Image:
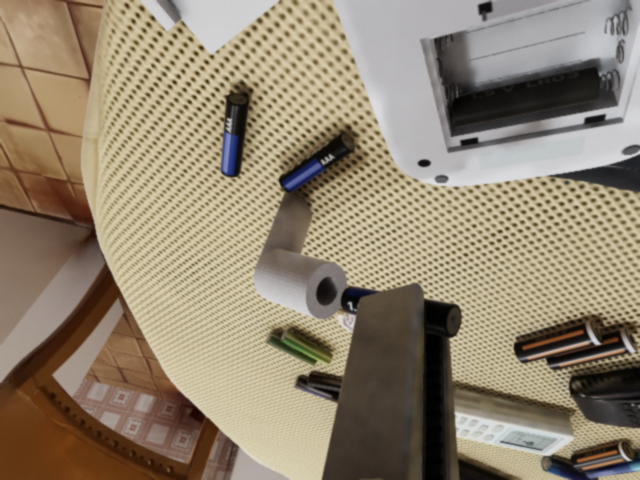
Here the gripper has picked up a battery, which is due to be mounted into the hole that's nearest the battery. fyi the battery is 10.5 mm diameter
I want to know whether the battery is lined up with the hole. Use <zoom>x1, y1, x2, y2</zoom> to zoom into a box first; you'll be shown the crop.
<zoom>240, 210, 370, 340</zoom>
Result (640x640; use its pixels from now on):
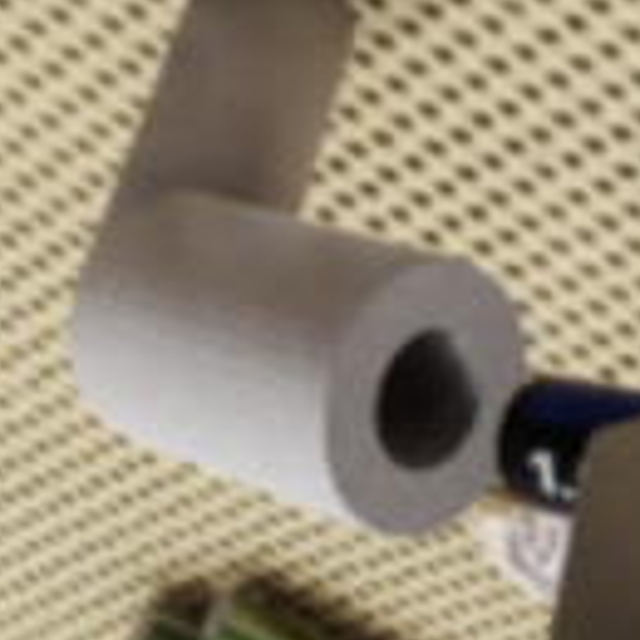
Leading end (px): (537, 440)
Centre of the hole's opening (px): (430, 399)
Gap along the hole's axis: 20.4 mm
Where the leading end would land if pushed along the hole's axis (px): (358, 383)
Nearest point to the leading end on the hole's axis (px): (608, 456)

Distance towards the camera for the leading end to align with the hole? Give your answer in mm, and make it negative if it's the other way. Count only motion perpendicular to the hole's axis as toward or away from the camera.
-8.8

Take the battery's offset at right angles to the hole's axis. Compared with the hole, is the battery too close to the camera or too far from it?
Too close

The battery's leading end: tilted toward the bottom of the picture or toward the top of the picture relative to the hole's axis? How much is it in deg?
5° down

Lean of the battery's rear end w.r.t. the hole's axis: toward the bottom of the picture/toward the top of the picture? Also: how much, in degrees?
5° up
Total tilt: 5°
